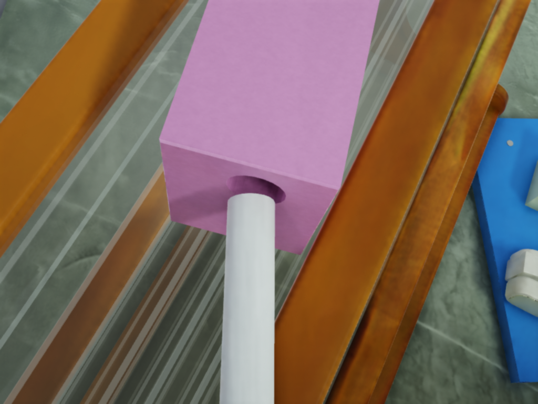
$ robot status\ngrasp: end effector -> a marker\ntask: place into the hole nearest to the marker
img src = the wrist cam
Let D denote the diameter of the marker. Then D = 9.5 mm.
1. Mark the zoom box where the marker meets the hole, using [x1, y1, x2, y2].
[150, 110, 430, 390]
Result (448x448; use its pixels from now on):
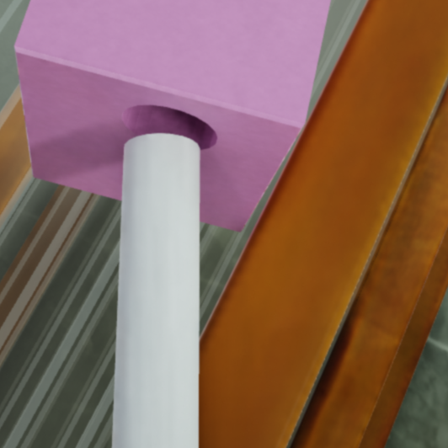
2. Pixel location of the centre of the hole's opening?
[169, 128]
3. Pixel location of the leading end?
[161, 148]
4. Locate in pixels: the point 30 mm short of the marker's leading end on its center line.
[156, 392]
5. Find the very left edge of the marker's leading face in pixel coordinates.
[123, 146]
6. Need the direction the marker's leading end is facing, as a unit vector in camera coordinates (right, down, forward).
[0.01, -0.92, 0.39]
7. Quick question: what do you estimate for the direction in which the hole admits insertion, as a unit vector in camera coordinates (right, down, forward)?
[0.23, -0.90, 0.38]
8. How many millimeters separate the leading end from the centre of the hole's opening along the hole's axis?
2.9 mm
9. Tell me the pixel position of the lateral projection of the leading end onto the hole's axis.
[163, 149]
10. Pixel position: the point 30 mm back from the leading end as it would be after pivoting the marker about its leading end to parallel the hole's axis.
[97, 385]
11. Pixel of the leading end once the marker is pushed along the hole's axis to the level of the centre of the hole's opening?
[167, 128]
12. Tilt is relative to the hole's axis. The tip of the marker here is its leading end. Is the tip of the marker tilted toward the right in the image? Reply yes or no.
no
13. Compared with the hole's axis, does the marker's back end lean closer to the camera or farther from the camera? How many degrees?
closer, 2°
